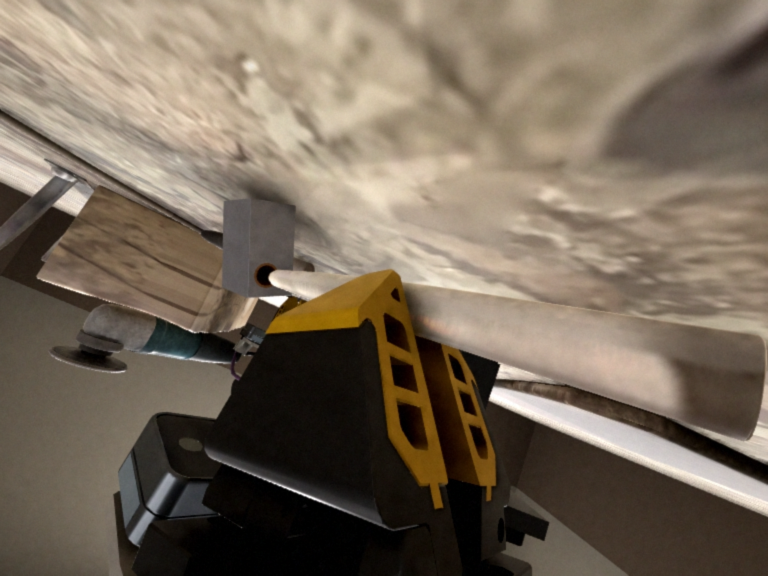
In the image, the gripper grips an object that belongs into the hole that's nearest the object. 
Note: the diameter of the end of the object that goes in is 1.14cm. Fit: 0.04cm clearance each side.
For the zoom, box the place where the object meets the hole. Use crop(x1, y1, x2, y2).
crop(220, 230, 320, 330)
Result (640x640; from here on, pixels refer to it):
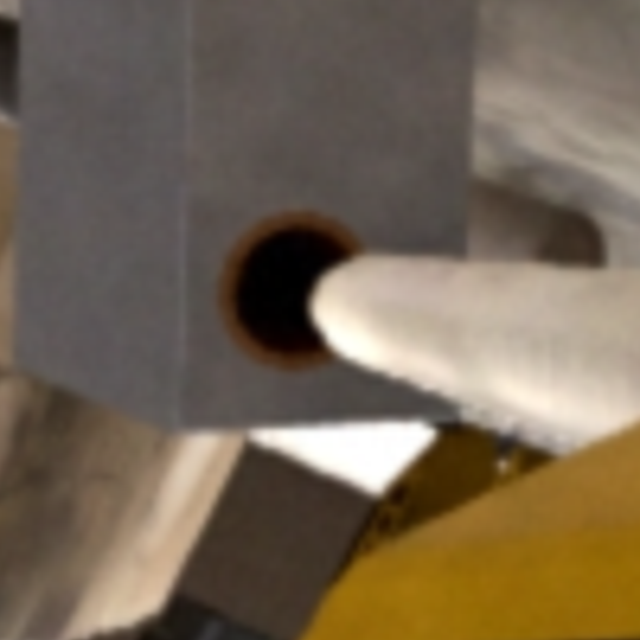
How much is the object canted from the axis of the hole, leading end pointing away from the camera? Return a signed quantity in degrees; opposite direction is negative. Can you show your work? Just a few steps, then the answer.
Leading end at [343, 302]
30 mm back along its center line: [535, 346]
If it were straight, that would be at [525, 352]
The difference has a component of 7.8 px away from the camera
At about 11.56 px/mm, that's 7.8 / 11.56 = 0.7 mm
Its tail end leans asin(0.7 / 30) = 1° that way, so its leading end points toward the camera
Answer: -1
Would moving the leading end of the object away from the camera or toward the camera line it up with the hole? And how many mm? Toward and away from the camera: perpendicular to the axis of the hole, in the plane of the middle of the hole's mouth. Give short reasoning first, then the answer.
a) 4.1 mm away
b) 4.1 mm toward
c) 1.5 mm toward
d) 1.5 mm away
Leading end at [343, 302], hole at [298, 291]
Gap along the axis ≈ 17.2 mm
Pushed straight in, it lands at [257, 278]
Its miss has a component of 43.1 px toward the camera
Scale that way ≈ 10.46 px/mm
Offset = 43.1 / 10.46 = 4.1 mm
Answer: a
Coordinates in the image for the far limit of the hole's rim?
[358, 307]
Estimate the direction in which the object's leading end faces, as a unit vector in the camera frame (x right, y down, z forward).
[-0.72, -0.13, 0.68]
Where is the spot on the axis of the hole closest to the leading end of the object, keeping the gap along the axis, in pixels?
[385, 315]
